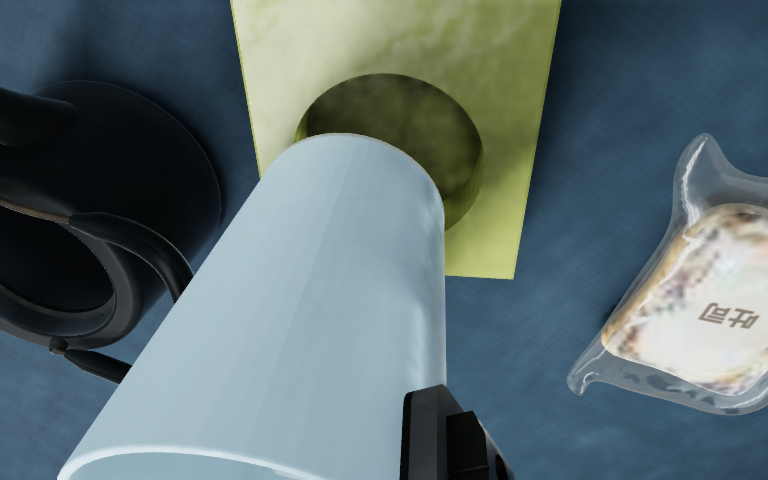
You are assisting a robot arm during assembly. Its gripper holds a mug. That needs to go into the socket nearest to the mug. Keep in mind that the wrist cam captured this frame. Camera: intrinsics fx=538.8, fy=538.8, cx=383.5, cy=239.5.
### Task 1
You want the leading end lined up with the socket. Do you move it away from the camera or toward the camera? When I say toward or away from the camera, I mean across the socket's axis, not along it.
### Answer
toward

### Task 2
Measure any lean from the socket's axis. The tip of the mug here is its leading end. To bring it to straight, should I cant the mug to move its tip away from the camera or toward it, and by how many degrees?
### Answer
Tip away from the camera, 5°

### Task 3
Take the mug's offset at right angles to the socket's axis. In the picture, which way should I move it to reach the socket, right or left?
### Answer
right

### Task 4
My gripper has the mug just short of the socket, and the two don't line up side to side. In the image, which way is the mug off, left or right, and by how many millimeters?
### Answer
Left, 8.0 mm
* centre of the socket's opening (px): (386, 168)
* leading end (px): (351, 213)
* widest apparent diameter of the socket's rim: 193 px
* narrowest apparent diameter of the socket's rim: 170 px
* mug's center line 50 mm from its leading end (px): (317, 328)
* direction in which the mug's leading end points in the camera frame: [0.14, -0.66, 0.74]
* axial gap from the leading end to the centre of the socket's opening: 14.5 mm
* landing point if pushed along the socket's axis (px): (358, 191)
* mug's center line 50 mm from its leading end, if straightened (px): (322, 317)
